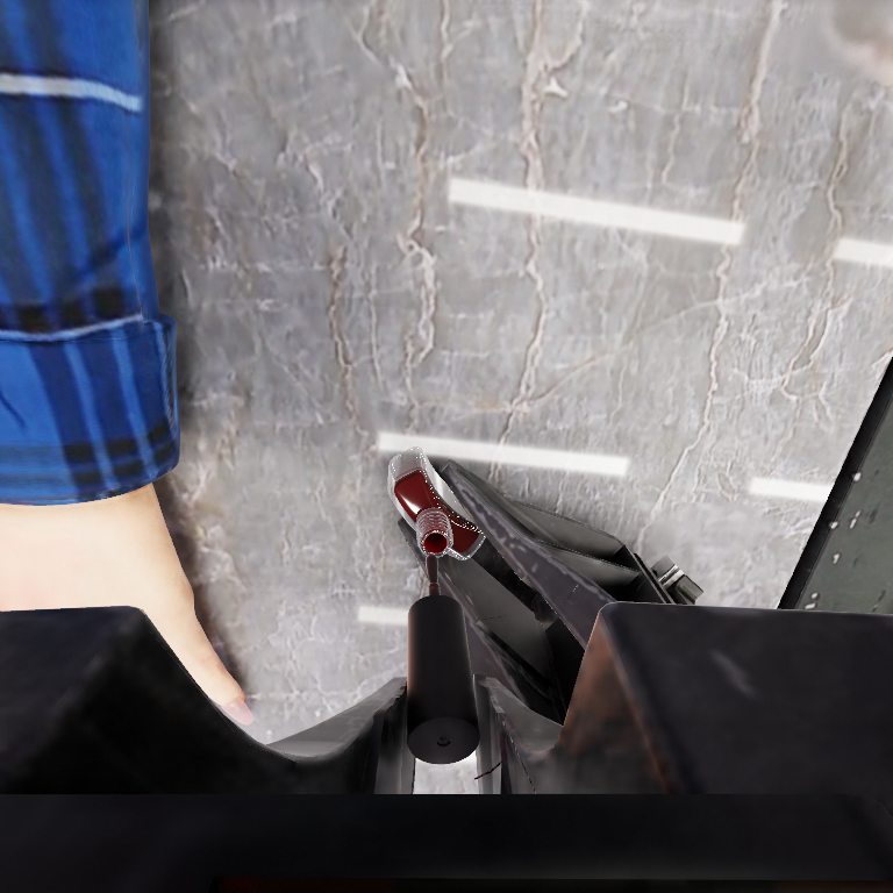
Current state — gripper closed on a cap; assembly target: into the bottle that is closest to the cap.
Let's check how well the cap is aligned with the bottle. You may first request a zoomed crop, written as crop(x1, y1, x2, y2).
crop(360, 520, 500, 660)
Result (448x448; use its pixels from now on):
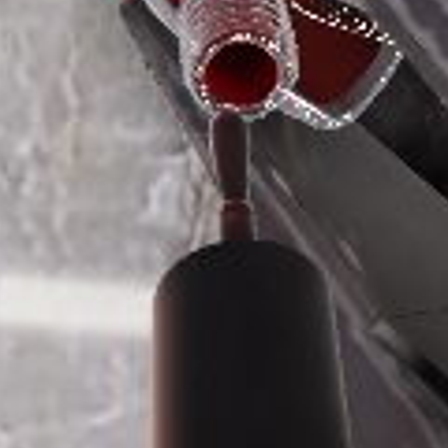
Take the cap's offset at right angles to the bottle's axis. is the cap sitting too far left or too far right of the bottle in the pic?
too far left
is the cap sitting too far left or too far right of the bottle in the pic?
too far left
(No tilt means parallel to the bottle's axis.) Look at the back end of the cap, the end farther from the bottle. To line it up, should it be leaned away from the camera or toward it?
Toward it
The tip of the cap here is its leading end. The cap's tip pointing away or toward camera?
toward
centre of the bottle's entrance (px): (241, 75)
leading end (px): (228, 122)
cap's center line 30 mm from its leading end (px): (242, 352)
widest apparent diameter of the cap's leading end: 40 px
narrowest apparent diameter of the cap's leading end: 32 px
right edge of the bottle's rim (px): (277, 72)
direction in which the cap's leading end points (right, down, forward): [-0.06, -0.43, 0.90]
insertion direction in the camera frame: [-0.06, -0.34, 0.94]
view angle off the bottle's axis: 31 deg
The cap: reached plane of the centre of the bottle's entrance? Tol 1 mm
no
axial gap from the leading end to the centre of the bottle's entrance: 8.8 mm
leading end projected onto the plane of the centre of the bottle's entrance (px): (225, 76)
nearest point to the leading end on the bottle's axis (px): (245, 122)
